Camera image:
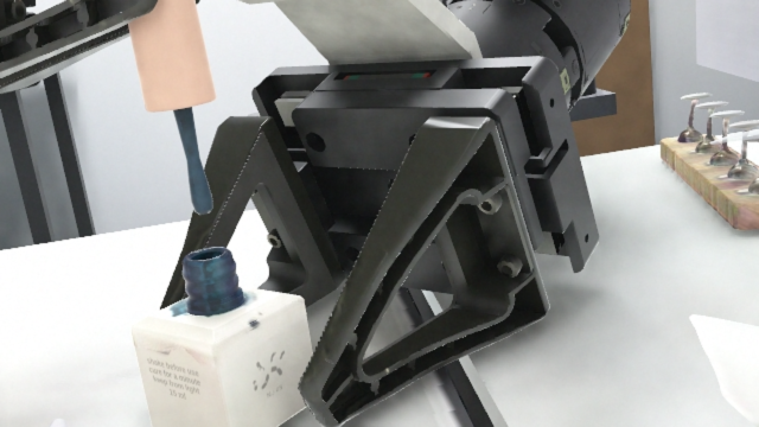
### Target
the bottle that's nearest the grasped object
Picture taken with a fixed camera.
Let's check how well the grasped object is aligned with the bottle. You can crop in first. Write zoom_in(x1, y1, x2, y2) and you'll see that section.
zoom_in(100, 60, 310, 270)
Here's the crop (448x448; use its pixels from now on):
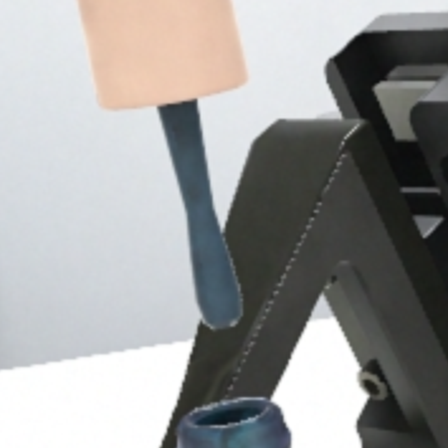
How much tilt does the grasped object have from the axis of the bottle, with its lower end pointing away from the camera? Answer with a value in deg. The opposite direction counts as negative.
-1
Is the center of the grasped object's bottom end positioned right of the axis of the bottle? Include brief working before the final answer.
Lower end at (224, 326), bottle at (228, 413)
Gap along the axis ≈ 9.8 mm
Pushed straight in, it lands at (241, 413)
Its miss has a component of 12.9 px right
Scale that way ≈ 9.46 px/mm
Offset = 12.9 / 9.46 = 1.4 mm
=> yes
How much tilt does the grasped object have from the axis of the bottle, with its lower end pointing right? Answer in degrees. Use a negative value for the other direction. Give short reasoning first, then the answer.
Lower end at (224, 326)
30 mm back along its center line: (164, 45)
If it were straight, that would be at (170, 45)
The difference has a component of 6.1 px left
At about 9.99 px/mm, that's 6.1 / 9.99 = 0.6 mm
Its top leans asin(0.6 / 30) = 1° that way, so its lower end points right
=> 1
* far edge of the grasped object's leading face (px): (223, 322)
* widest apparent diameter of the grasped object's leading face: 42 px
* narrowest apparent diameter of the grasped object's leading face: 9 px
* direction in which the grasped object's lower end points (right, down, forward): [0.15, 0.96, 0.25]
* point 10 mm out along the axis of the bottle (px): (211, 324)
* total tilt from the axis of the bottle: 2°
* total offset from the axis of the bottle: 1.7 mm
